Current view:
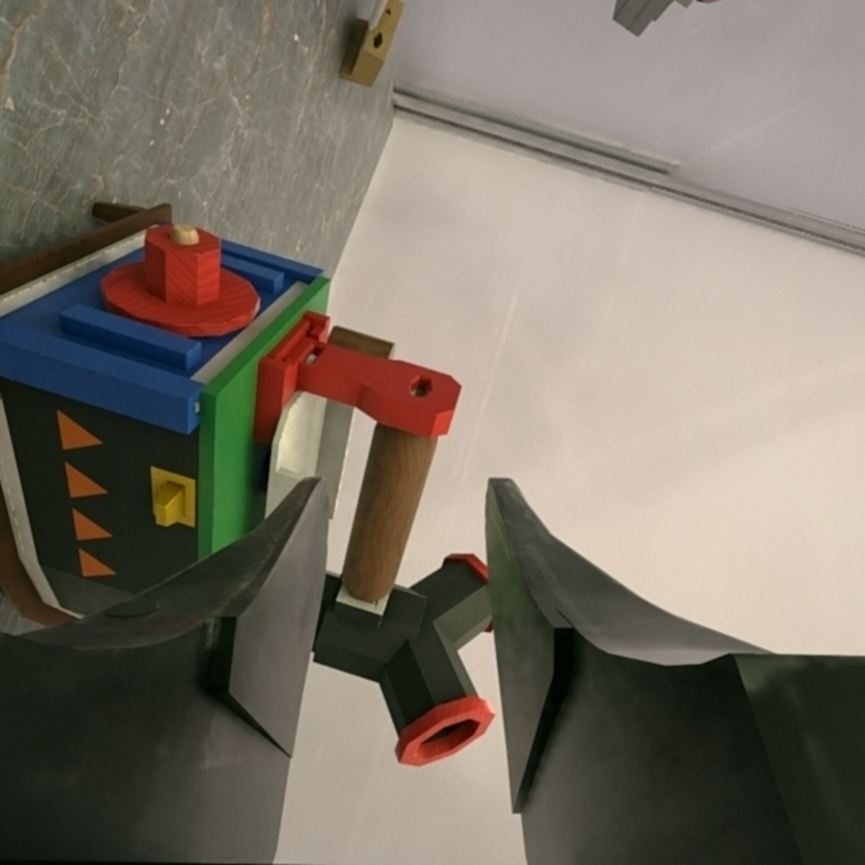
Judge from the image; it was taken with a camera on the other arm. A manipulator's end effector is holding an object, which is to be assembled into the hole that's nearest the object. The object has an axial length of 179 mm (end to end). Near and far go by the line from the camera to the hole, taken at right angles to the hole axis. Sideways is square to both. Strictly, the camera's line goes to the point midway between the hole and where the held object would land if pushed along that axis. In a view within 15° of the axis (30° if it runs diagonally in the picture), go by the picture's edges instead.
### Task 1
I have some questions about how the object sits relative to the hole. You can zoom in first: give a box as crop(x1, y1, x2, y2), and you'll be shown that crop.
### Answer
crop(330, 0, 430, 100)
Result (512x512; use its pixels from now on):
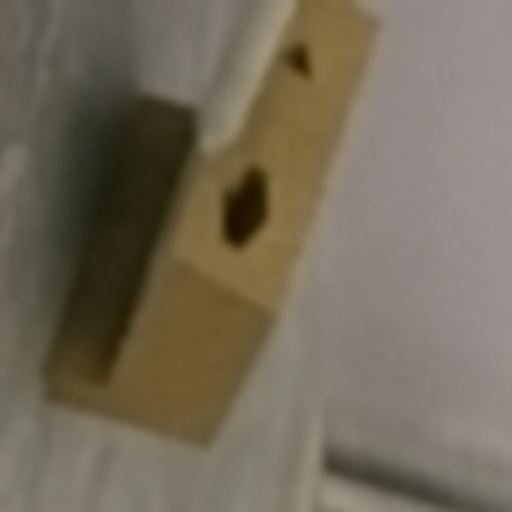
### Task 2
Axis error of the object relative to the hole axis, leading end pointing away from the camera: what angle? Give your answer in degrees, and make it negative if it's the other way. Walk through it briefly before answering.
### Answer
If it were straight, the object would be seen about 38° from end-on
It's seen about 50° from end-on
Its rear end leans 50 - 38 = 12° further from the camera, so its leading end points nearer to the camera
Answer: -12
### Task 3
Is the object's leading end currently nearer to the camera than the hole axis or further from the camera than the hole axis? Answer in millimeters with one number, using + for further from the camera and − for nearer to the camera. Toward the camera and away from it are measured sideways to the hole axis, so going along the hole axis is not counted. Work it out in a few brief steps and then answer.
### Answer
Leading end at (208, 143), hole at (245, 206)
Gap along the axis ≈ 3.0 mm
Pushed straight in, it lands at (203, 154)
Its miss has a component of 18.9 px further from the camera
Scale that way ≈ 5.32 px/mm
Offset = 18.9 / 5.32 = 3.6 mm
Answer: +3.6
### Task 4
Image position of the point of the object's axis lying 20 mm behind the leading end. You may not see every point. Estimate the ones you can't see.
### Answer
(251, 44)
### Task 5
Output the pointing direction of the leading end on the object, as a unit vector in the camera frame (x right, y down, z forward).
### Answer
[-0.44, 0.21, 0.87]
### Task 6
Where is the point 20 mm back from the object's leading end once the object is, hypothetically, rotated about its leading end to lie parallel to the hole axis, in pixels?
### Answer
(243, 65)
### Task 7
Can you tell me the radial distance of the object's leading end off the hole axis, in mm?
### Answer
10.2 mm
